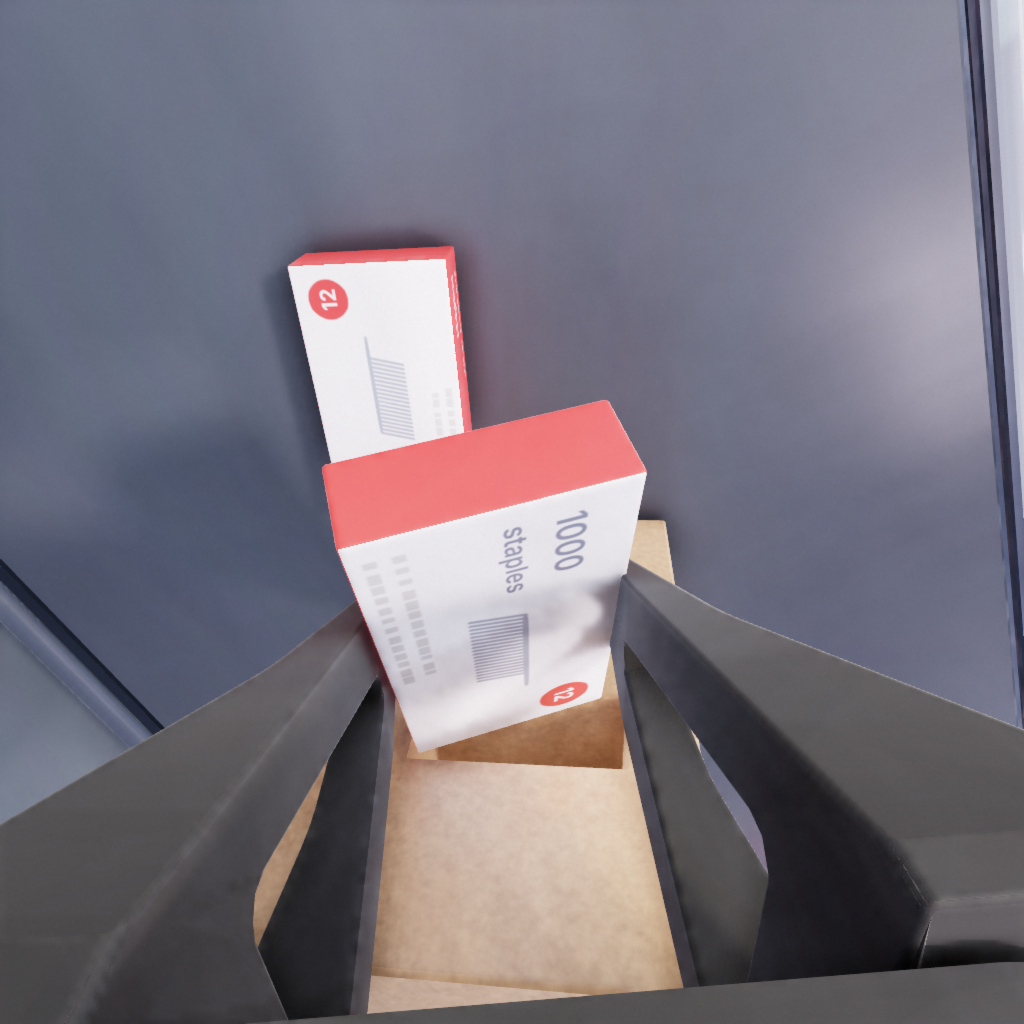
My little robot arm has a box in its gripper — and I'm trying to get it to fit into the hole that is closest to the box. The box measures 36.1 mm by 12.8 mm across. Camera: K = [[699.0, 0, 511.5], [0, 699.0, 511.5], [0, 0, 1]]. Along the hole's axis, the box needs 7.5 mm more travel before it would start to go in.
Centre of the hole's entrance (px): (520, 724)
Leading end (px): (502, 694)
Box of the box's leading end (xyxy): [404, 640, 602, 754]
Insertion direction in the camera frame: [0.05, 0.85, 0.53]
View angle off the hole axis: 41°
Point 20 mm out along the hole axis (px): (515, 649)
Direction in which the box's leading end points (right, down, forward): [0.02, 0.60, 0.80]
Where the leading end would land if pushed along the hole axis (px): (504, 721)
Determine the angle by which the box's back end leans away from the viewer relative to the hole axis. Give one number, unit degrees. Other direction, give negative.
-21
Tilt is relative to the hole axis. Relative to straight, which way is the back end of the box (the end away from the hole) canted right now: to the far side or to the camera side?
Camera side
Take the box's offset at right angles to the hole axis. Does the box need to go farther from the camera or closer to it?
Closer to the camera, by 1 mm.
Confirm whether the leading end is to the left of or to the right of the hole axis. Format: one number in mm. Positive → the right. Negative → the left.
-3
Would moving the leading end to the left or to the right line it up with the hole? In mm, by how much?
Right, 3 mm
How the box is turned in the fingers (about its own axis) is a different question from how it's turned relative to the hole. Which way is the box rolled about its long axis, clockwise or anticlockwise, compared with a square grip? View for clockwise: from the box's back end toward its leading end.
Anticlockwise
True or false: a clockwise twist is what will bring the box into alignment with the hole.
True
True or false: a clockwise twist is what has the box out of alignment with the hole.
False
